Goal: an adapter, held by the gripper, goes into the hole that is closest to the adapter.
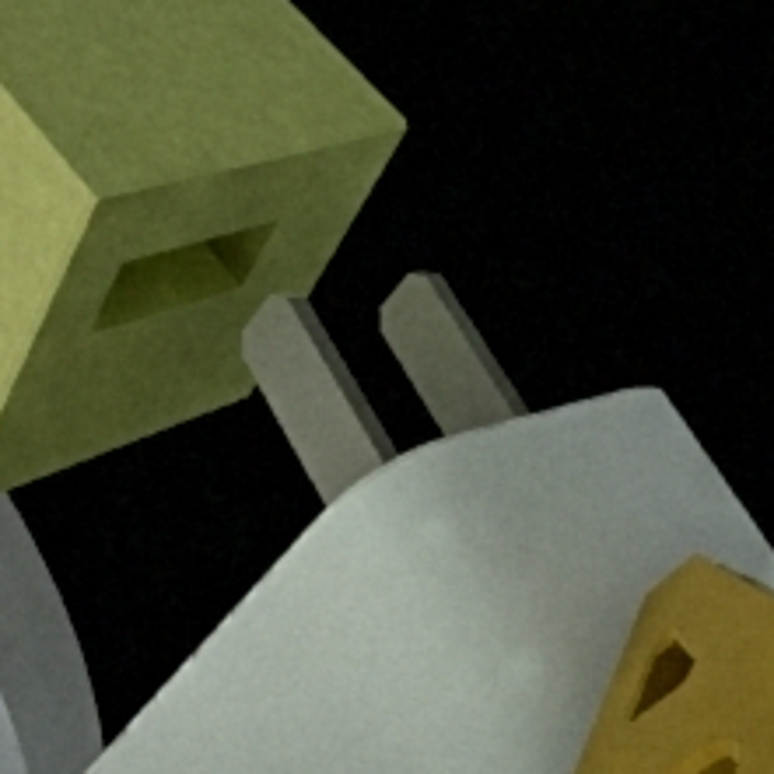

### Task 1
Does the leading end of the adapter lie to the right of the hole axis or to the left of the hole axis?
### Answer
right
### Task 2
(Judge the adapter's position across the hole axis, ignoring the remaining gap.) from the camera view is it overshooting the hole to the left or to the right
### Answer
to the right
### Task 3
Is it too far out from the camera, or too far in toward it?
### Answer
Too far in toward the camera, 3.4 mm.
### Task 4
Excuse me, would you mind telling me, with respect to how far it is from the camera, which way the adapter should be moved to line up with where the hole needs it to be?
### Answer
Farther from the camera
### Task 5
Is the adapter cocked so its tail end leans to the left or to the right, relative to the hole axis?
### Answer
left
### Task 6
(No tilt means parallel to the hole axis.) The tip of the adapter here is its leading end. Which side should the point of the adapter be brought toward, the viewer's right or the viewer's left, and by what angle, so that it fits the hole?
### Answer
The viewer's left, 10°
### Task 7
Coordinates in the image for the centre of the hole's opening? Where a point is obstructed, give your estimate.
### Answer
(186, 275)
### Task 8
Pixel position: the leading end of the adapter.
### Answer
(336, 300)
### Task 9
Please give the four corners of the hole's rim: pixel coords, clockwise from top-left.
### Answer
(122, 262), (279, 219), (241, 286), (87, 335)
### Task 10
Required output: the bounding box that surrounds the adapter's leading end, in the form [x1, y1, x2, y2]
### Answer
[234, 260, 432, 341]
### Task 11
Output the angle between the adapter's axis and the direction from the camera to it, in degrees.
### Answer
67
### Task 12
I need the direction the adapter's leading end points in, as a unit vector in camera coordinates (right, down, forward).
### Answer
[-0.49, -0.76, 0.42]
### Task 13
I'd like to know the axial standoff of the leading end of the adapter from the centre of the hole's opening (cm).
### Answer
1.04
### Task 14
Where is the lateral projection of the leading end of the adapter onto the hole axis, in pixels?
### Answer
(273, 378)
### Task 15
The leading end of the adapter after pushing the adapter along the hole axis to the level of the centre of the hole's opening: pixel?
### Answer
(244, 197)
